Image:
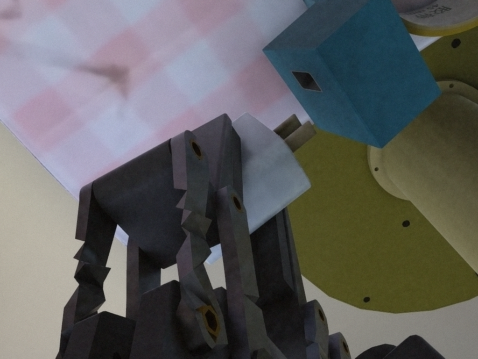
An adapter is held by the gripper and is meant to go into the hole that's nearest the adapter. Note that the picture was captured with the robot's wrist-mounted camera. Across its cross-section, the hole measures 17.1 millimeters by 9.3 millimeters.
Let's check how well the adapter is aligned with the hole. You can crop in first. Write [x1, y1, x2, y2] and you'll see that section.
[230, 30, 450, 250]
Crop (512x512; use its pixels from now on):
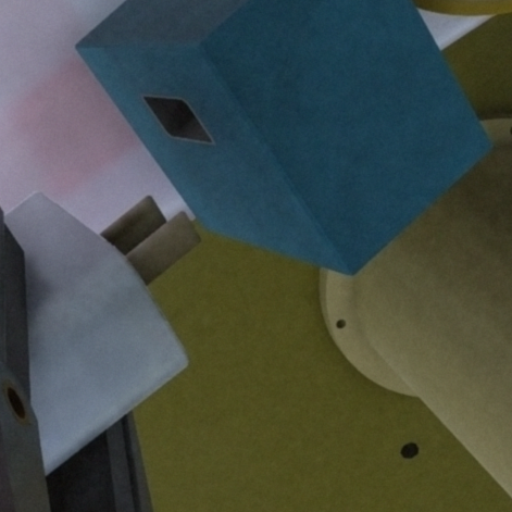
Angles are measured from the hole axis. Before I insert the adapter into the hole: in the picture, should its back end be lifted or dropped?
Dropped
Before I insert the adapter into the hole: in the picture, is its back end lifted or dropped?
Lifted
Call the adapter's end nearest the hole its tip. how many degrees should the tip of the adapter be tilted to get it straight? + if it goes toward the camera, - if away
-1.8°
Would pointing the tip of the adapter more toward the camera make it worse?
Yes
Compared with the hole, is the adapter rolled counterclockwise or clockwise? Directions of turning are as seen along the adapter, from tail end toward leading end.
clockwise
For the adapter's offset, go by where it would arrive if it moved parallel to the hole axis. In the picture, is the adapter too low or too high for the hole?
It's too low in the picture.
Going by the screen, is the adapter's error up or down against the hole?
The error is down on the screen.
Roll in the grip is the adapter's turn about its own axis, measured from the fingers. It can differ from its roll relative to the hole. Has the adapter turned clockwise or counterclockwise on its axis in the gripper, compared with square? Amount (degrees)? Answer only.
2.7° counterclockwise
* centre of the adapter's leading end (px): (176, 215)
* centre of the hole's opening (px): (176, 118)
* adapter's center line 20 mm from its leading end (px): (85, 284)
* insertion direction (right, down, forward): [0.74, -0.67, 0.07]
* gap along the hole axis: 11.5 mm
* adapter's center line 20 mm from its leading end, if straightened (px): (92, 291)
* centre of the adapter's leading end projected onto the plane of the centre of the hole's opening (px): (224, 172)
